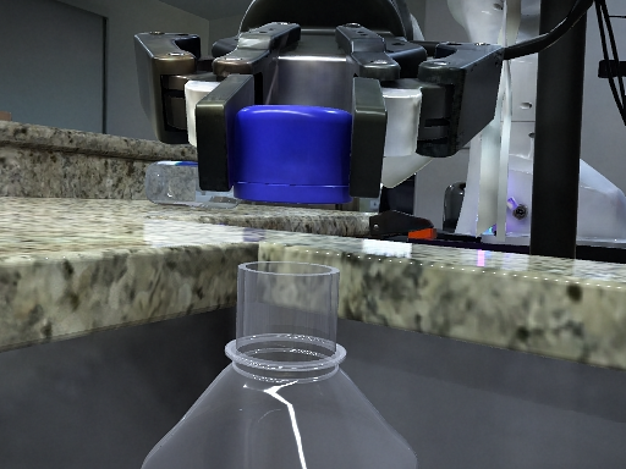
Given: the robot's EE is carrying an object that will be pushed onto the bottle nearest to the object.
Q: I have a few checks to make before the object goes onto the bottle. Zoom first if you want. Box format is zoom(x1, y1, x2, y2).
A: zoom(190, 60, 440, 310)
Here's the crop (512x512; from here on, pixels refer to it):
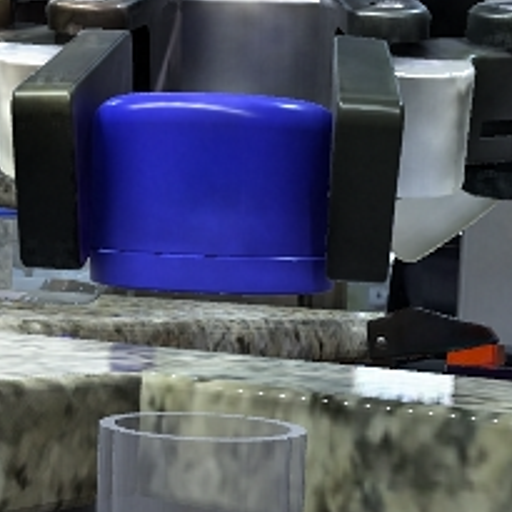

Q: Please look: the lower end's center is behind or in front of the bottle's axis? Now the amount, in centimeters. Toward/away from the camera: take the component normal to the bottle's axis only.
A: Can't tell exactly from this view: probably between 0.50 cm in front and 0.50 cm behind. A closer look or another angle would help.

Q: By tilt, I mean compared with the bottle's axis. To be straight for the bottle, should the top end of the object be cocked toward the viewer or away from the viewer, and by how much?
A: Away from the viewer, 3°

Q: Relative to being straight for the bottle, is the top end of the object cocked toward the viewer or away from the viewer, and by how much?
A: Toward the viewer, 3°

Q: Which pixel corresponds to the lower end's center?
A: (211, 285)

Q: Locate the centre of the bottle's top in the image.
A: (203, 425)

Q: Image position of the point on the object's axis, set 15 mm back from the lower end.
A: (215, 162)

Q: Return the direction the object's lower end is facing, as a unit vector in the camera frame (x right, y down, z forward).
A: [-0.04, 0.99, 0.13]

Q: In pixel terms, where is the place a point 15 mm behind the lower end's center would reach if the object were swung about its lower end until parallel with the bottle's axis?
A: (217, 162)

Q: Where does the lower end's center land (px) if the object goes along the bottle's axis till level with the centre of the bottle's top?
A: (205, 422)
